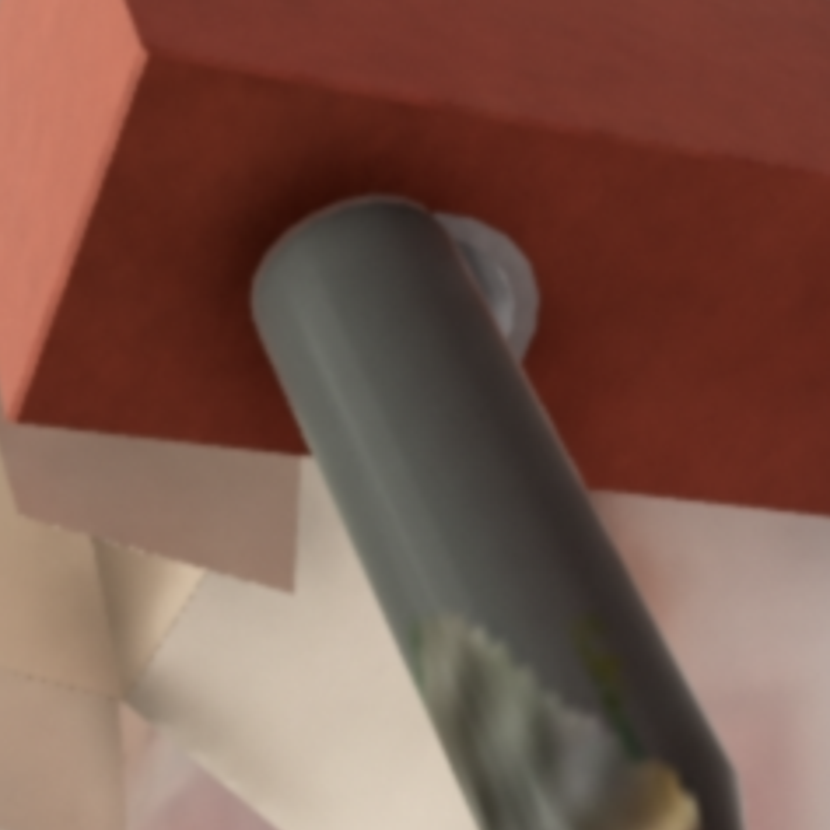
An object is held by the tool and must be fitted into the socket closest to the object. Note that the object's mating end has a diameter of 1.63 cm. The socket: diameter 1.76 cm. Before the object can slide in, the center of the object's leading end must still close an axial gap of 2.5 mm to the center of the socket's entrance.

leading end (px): x=347, y=268
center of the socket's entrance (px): x=408, y=329
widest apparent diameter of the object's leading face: 211 px
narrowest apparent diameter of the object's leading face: 131 px
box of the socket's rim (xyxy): [301, 236, 513, 418]
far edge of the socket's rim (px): x=442, y=406
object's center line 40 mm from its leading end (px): x=553, y=693
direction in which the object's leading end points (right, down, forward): [-0.40, -0.62, 0.67]
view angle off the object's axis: 51°
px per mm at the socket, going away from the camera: 9.7
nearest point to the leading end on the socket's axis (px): x=417, y=347
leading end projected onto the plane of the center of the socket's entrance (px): x=339, y=250
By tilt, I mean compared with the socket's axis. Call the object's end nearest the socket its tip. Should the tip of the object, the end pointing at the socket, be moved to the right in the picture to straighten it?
Yes
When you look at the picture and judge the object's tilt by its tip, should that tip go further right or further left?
The tip should go further right.
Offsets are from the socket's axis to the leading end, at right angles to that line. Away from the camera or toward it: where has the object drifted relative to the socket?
Toward it
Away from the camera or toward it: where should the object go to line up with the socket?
Away from it
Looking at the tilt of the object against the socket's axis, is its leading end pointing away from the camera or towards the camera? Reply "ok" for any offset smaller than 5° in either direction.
towards
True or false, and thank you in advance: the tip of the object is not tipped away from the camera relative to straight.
True
